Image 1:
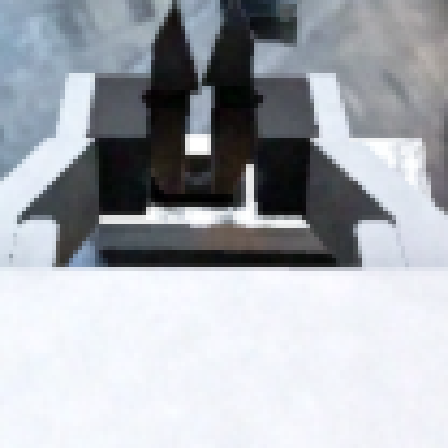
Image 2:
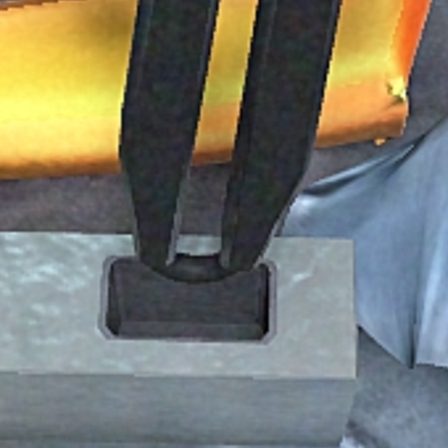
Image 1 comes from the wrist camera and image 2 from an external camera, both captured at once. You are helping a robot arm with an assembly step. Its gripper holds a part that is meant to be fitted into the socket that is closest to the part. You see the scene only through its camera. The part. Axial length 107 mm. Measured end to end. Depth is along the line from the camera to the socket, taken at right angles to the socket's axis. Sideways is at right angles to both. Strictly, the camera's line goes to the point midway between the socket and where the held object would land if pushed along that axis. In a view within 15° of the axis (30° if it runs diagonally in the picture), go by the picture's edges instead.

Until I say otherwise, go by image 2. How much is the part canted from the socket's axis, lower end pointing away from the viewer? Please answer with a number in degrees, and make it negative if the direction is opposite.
-0.1
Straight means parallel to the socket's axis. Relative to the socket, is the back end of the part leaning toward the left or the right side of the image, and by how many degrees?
Toward the right side, 4.9 degrees
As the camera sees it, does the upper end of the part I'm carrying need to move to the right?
No
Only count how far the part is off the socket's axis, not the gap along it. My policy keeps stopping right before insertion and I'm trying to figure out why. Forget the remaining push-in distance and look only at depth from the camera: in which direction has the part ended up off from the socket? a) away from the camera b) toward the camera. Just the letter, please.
a
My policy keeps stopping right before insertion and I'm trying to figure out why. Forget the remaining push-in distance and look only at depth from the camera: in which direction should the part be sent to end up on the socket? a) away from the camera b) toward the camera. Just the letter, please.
b
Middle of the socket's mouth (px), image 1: (197, 180)
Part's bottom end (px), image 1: (196, 186)
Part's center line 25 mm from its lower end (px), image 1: (198, 157)
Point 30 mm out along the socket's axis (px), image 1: (210, 143)
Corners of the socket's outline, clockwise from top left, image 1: (151, 153), (243, 155), (245, 207), (150, 205)
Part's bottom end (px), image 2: (192, 275)
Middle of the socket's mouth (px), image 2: (188, 299)
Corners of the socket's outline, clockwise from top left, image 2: (109, 258), (270, 261), (269, 340), (105, 336)
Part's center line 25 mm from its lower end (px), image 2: (208, 183)
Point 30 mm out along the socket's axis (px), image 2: (185, 190)
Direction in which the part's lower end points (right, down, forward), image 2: [-0.07, 0.42, 0.90]
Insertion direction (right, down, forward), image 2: [0.01, 0.42, 0.91]
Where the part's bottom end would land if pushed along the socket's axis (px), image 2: (192, 284)
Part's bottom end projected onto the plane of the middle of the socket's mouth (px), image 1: (195, 189)
